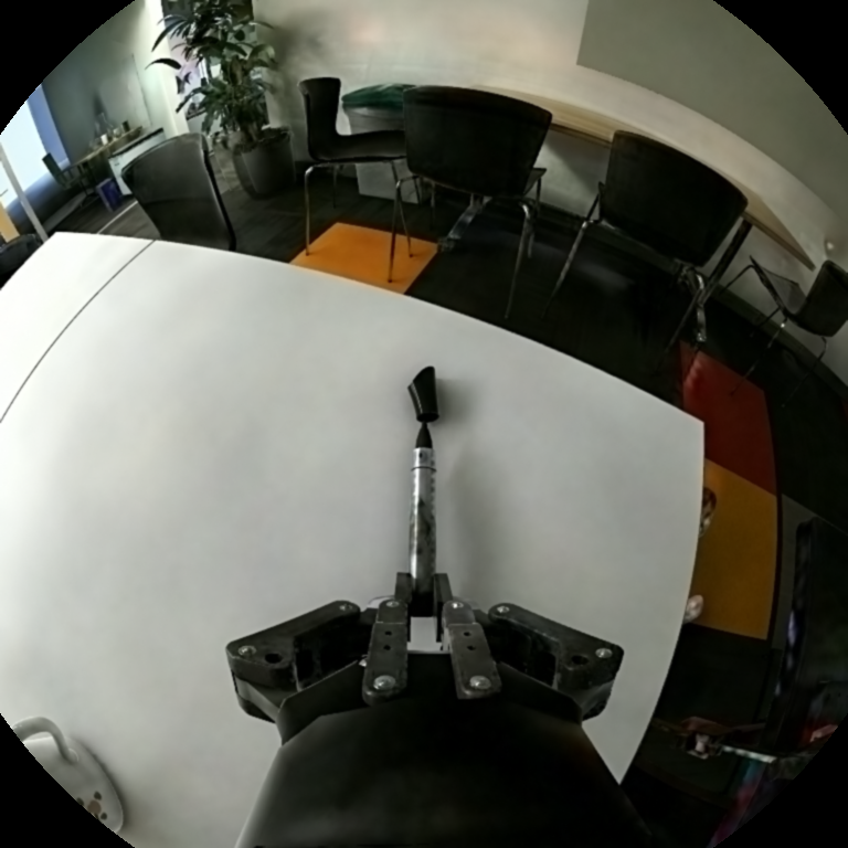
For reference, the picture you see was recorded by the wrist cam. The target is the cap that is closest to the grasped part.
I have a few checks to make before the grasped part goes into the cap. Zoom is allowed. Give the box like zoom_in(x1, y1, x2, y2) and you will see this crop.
zoom_in(360, 380, 480, 500)
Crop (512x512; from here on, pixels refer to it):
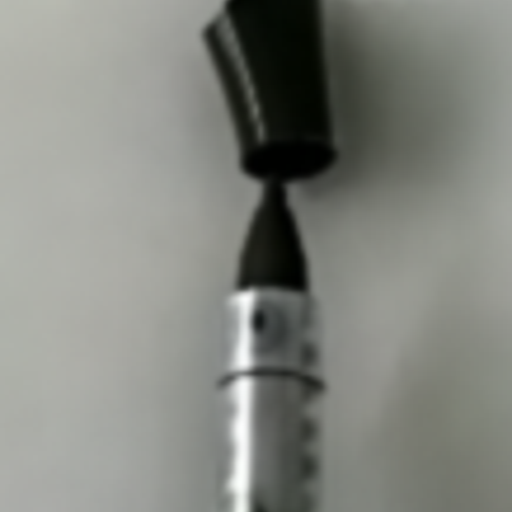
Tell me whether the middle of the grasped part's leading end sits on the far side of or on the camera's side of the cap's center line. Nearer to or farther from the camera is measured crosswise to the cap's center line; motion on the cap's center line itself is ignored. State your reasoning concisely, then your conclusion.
Leading end at [273, 175], cap at [289, 159]
Gap along the axis ≈ 6.2 mm
Pushed straight in, it lands at [269, 139]
Its miss has a component of 22.2 px towards the camera
Scale that way ≈ 3.09 px/mm
Offset = 22.2 / 3.09 = 7.2 mm
=> camera's side
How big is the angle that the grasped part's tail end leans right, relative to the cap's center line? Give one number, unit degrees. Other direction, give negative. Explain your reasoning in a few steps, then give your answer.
Leading end at [273, 175]
50 mm back along its center line: [269, 483]
If it were straight, that would be at [313, 490]
The difference has a component of 42.2 px left
At about 7.26 px/mm, that's 42.2 / 7.26 = 5.8 mm
Its tail end leans asin(5.8 / 50) = 7° that way, so its leading end points right
=> -7
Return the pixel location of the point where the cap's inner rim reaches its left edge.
[246, 165]
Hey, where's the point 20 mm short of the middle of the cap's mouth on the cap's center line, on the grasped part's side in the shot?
[304, 273]
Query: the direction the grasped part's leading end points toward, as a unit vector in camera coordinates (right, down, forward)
[0.01, -0.85, 0.53]
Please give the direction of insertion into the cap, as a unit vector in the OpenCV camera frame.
[-0.11, -0.88, 0.46]
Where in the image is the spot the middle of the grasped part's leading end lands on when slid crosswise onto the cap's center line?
[293, 194]
